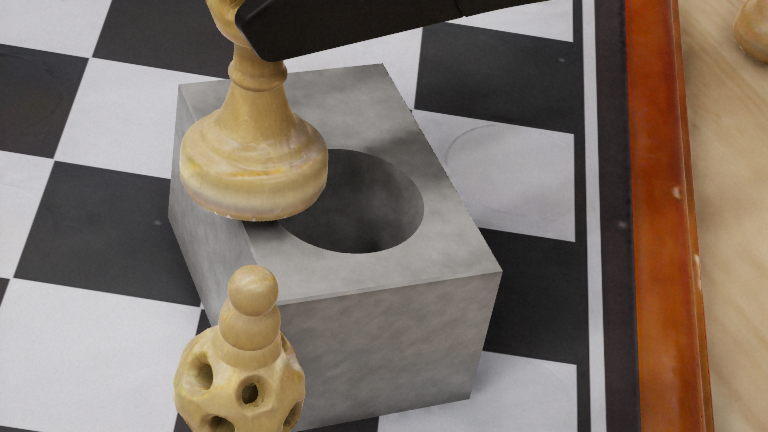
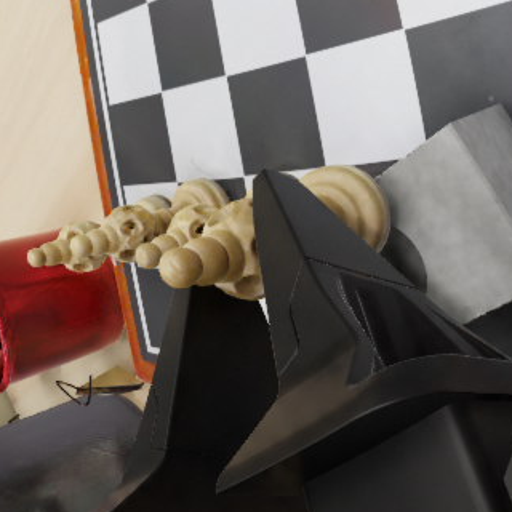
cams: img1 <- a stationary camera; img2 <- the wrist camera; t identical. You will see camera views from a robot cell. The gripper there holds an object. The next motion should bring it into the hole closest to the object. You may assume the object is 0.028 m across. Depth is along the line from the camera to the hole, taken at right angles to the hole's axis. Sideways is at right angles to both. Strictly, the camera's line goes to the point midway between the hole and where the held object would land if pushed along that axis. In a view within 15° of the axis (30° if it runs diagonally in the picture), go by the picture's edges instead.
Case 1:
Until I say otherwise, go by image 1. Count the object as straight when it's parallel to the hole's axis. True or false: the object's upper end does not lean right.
true

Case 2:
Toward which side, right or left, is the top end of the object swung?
left

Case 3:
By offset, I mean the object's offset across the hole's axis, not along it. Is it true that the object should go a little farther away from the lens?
Yes

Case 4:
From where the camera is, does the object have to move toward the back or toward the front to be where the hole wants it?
back

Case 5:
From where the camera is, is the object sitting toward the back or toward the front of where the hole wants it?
front

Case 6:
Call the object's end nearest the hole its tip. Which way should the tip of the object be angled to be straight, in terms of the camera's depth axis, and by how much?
Away from the camera, 7°

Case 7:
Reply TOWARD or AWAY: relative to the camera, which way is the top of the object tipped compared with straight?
AWAY

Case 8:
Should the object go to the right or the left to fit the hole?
It should go to the right.

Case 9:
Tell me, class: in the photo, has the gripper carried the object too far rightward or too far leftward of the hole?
It has carried it too far leftward.

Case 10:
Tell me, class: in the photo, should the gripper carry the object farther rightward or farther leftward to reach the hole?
It should carry it farther rightward.
